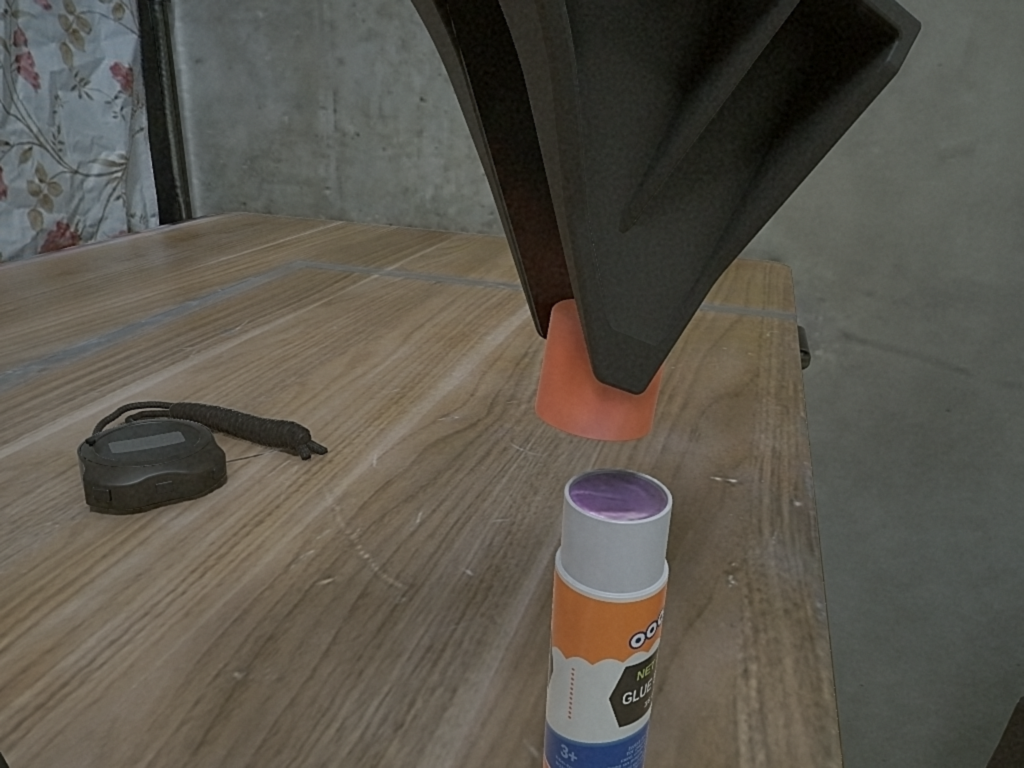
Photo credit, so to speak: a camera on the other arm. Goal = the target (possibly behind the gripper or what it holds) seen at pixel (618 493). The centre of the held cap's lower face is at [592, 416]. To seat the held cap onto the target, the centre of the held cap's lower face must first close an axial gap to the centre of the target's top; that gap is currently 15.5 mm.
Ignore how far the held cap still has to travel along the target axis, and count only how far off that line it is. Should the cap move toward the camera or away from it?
toward

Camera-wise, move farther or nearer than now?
Nearer

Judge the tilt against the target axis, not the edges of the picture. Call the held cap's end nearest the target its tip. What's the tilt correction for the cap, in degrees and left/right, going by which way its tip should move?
6° right

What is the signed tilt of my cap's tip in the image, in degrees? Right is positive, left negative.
-6°

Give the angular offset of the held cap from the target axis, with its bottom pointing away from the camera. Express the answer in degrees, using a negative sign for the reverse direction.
-3

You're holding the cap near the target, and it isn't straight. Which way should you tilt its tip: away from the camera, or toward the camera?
away

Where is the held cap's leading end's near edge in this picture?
[590, 439]

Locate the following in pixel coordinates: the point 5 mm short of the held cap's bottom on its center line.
[596, 396]

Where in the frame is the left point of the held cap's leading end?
[535, 405]

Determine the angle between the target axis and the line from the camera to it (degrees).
60°

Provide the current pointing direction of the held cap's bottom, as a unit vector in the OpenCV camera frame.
[-0.13, 0.93, 0.34]

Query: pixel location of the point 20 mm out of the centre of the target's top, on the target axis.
[625, 413]

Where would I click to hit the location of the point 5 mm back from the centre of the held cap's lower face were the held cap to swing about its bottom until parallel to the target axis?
[594, 396]

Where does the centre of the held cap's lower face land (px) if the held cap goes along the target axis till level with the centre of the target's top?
[588, 475]
